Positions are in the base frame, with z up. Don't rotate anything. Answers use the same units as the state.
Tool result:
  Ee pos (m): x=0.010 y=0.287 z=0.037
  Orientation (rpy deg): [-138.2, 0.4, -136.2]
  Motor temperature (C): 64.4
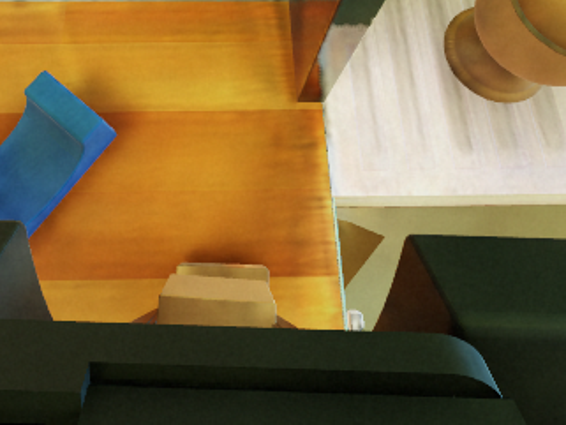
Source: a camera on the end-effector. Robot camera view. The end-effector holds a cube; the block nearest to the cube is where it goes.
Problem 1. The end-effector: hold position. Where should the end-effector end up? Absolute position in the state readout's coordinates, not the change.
x=0.010 y=0.287 z=0.037
